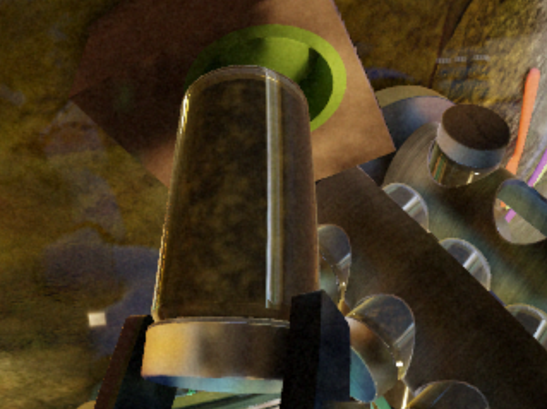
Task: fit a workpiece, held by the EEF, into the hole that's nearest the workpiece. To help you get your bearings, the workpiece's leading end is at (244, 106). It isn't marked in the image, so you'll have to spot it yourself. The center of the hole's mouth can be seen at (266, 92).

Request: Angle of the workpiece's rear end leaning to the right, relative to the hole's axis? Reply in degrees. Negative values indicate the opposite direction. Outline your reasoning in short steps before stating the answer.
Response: Leading end at (244, 106)
50 mm back along its center line: (240, 240)
If it were straight, that would be at (254, 234)
The difference has a component of 15.3 px to the left
At about 3.6 px/mm, that's 15.3 / 3.6 = 4.2 mm
Its rear end leans asin(4.2 / 50) = 5° that way, so its leading end points to the right
Answer: -5

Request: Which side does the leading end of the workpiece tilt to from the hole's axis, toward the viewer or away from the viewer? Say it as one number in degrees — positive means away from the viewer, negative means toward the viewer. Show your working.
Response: If it were straight, the workpiece would be seen about 45° from end-on
It's seen about 49° from end-on
Its rear end leans 49 - 45 = 4° away from the viewer, so its leading end points toward the viewer
Answer: -4

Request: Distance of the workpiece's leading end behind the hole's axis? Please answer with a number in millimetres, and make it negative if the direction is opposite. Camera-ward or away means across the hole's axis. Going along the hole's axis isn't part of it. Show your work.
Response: Leading end at (244, 106), hole at (266, 92)
Gap along the axis ≈ 7.4 mm
Pushed straight in, it lands at (243, 91)
Its miss has a component of 3.6 px toward the viewer
Scale that way ≈ 2.02 px/mm
Offset = 3.6 / 2.02 = 1.8 mm
Answer: -1.8
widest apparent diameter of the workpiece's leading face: 121 px
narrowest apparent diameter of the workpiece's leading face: 80 px
